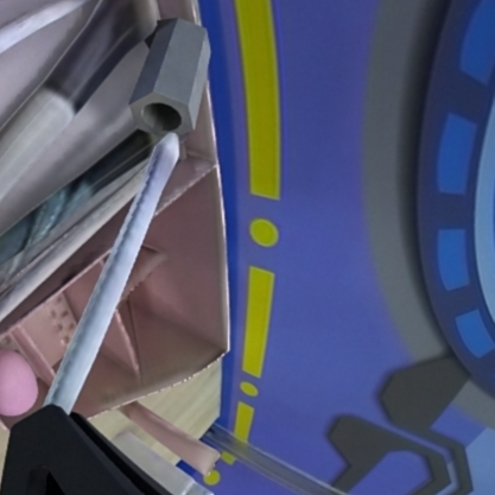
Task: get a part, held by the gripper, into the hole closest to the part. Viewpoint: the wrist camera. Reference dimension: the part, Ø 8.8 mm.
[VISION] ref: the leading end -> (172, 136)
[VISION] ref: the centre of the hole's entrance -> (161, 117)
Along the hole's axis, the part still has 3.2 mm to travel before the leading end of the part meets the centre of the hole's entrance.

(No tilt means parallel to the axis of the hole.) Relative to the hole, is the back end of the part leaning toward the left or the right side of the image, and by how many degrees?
Toward the left side, 6 degrees
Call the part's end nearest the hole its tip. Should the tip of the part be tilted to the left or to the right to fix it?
The tip should be tilted to the left.
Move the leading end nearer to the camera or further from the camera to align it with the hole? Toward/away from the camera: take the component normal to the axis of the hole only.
Nearer
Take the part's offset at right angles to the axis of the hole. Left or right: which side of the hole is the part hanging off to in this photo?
right
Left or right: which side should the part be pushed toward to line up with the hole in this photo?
left
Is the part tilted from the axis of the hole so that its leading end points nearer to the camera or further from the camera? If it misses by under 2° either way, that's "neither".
Further
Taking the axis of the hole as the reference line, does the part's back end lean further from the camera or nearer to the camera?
Nearer
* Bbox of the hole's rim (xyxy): [141, 102, 181, 131]
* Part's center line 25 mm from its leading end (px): (150, 191)
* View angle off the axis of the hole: 48°
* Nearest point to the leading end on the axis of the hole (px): (159, 123)
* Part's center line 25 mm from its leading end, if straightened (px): (156, 196)
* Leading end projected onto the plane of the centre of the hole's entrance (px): (174, 129)
